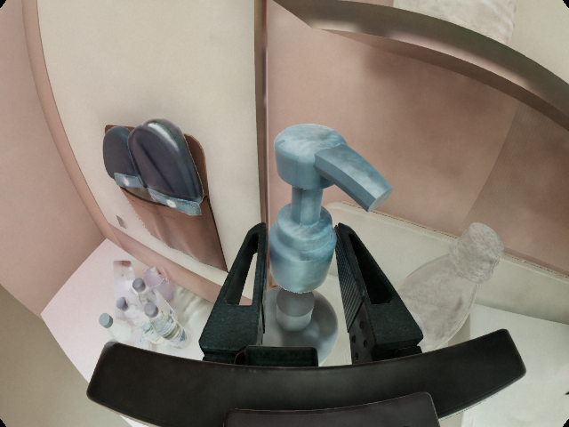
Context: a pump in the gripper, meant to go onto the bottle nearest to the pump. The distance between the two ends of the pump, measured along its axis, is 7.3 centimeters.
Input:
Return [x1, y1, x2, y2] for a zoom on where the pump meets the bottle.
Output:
[140, 90, 410, 360]
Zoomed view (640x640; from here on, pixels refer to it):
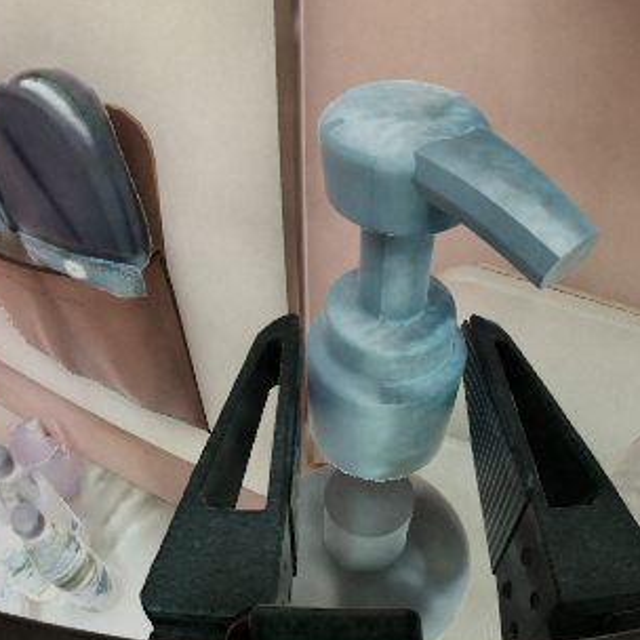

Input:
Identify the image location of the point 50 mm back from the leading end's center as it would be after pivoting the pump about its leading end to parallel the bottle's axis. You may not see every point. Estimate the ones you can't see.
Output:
(398, 235)

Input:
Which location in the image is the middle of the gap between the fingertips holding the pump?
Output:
(385, 340)

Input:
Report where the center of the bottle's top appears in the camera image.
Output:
(369, 496)

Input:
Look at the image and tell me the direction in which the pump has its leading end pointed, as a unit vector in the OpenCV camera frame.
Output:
[-0.02, 0.74, 0.68]

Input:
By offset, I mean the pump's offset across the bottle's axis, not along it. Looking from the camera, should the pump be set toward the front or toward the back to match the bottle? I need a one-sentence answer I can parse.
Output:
It should be set toward the front.

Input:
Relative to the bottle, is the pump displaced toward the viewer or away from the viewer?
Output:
Away from the viewer

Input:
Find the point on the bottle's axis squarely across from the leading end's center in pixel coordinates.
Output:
(377, 429)

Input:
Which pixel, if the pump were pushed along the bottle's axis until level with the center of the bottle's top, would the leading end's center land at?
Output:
(370, 490)

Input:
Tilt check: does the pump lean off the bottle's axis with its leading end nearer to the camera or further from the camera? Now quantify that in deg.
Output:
0°

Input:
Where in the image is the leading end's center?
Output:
(378, 422)

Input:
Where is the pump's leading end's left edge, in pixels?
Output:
(310, 414)
